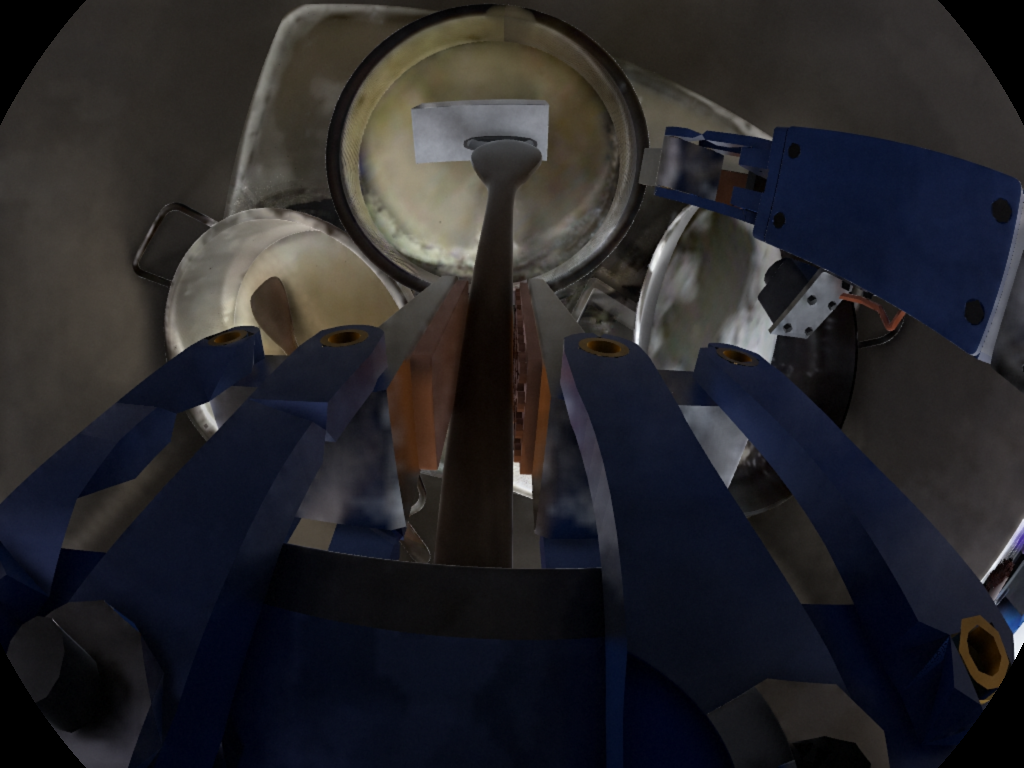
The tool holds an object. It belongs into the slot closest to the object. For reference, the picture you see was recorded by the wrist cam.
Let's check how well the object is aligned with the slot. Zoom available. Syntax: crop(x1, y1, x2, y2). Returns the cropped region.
crop(430, 130, 580, 280)
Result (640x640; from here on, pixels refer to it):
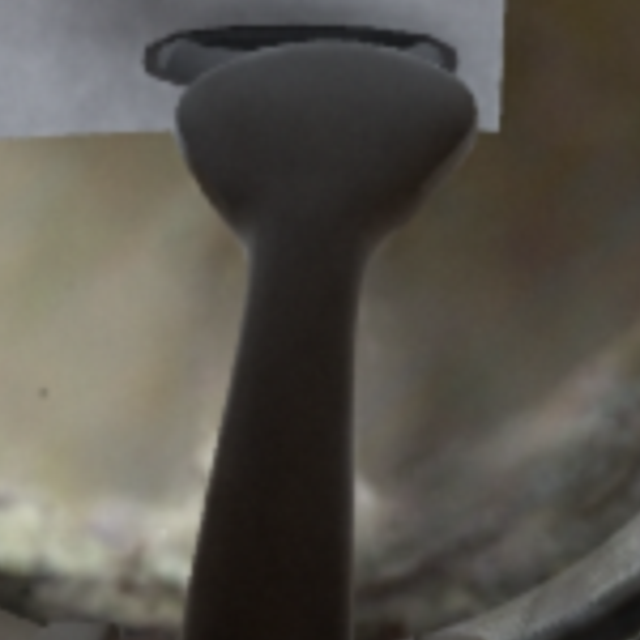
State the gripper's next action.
Swing the object's rear end 5° up in the image, pivoting on its leading end. Shift the object 4.8 mm left and 0.8 mm down in the image. Then push it straight in.
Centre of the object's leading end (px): (334, 53)
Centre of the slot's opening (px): (300, 58)
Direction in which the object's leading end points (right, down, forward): [0.02, -0.78, 0.63]
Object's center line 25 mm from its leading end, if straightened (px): (331, 89)
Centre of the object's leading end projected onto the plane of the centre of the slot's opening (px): (334, 53)
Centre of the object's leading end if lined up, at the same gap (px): (300, 59)
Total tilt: 5°
